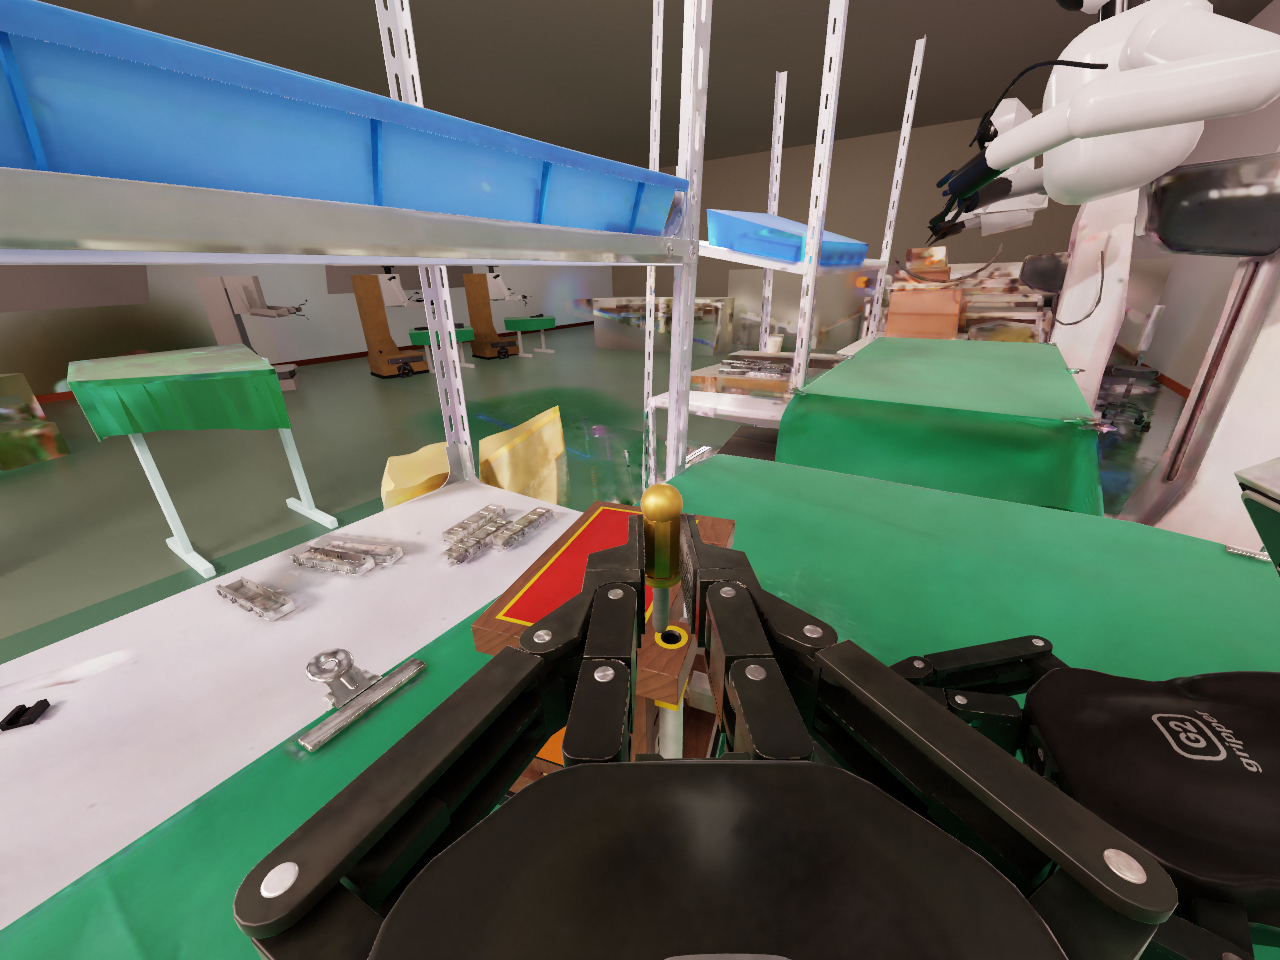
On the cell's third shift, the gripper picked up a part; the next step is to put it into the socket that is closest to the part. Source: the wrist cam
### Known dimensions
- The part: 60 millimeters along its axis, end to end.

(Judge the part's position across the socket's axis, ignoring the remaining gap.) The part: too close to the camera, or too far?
Too close

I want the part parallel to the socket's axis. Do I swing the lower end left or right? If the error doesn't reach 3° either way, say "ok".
ok

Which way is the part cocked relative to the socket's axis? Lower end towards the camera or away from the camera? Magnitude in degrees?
1° away

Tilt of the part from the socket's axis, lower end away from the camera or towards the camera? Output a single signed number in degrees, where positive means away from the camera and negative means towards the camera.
1
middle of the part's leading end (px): (660, 629)
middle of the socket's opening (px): (671, 636)
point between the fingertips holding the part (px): (661, 537)
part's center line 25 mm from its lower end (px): (661, 574)
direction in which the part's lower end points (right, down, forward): [0.01, 0.91, 0.42]
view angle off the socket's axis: 49°
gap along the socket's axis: 8.1 mm
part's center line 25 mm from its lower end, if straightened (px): (660, 573)
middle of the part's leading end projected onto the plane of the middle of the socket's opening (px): (660, 646)
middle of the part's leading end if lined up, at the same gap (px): (671, 620)
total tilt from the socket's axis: 2°
